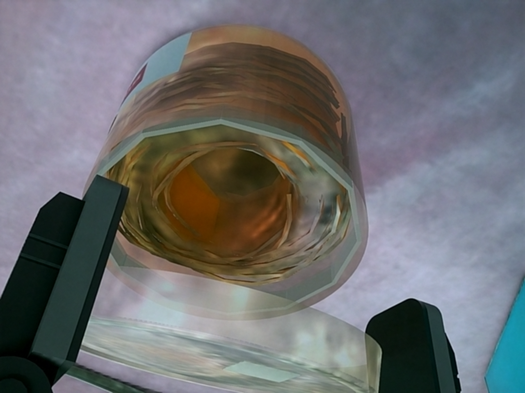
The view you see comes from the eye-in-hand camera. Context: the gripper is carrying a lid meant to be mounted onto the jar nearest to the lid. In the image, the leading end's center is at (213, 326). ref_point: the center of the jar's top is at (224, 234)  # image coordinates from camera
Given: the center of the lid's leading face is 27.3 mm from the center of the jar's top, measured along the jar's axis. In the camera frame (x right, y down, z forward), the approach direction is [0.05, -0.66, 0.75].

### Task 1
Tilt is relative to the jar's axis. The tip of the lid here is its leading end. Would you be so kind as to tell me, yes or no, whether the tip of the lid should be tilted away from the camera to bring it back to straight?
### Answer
Yes
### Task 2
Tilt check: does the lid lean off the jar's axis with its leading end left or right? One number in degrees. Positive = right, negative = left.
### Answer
5.0
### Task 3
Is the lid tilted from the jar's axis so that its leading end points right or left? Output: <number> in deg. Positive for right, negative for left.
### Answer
5.0
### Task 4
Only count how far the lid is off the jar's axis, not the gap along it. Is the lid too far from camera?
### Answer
Yes
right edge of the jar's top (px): (356, 252)
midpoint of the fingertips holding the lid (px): (269, 250)
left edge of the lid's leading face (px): (51, 290)
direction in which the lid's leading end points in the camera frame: [0.19, -0.88, 0.44]
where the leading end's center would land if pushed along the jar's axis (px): (224, 251)
